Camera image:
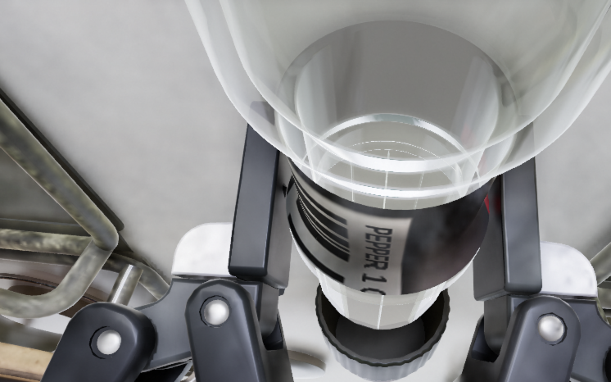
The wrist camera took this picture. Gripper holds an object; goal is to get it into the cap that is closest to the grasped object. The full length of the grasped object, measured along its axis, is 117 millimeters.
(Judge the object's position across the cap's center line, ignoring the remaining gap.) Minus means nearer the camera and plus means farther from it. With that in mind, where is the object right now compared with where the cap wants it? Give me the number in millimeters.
+5.8 mm
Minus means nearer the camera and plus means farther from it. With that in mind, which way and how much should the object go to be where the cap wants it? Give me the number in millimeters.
-5.8 mm
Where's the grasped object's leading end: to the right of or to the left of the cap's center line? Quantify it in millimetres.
0.9 mm left
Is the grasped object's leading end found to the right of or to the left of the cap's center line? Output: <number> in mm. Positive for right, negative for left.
-0.9
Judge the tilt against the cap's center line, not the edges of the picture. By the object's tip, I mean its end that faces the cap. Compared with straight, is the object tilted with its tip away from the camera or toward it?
It's tilted with its tip away from the camera.
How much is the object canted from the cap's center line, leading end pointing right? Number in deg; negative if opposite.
-1
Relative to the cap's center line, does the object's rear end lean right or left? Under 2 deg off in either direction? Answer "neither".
neither
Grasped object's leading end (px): x=380, y=271
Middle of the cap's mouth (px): x=382, y=298
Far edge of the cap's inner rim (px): x=384, y=245
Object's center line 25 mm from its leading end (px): x=384, y=235
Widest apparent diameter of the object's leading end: 118 px
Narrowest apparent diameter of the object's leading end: 109 px
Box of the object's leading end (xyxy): [322, 219, 439, 330]
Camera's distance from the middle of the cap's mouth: 12.7 cm
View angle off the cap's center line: 23 deg
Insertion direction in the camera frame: [0.01, 0.48, 0.88]
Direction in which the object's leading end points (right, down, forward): [-0.01, 0.39, 0.92]
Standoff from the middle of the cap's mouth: 7.4 mm
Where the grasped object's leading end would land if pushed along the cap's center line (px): x=380, y=282
